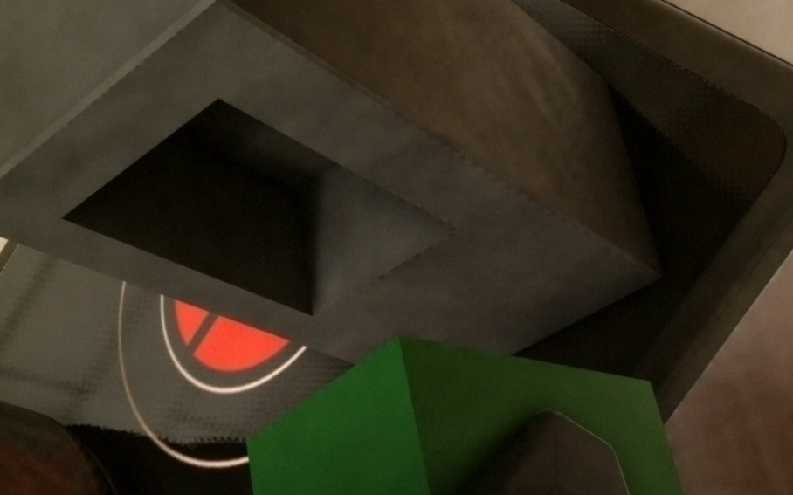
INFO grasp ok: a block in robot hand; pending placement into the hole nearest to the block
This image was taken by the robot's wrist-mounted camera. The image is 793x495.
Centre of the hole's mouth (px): (272, 224)
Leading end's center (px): (458, 409)
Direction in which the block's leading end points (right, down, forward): [-0.23, -0.89, 0.40]
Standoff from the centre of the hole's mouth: 29.4 mm
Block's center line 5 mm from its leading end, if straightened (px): (465, 450)
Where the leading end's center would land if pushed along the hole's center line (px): (420, 198)
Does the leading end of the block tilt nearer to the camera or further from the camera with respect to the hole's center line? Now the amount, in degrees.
3 deg nearer
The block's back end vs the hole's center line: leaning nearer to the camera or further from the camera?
Further
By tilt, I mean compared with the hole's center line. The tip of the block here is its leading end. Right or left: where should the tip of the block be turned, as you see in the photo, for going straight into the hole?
right
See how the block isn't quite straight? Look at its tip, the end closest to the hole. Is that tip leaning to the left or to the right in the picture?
Left
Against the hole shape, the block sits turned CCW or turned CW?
CCW
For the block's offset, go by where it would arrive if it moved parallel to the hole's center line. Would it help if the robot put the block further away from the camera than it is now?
Yes
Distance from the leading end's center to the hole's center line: 18.5 mm
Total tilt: 4 deg
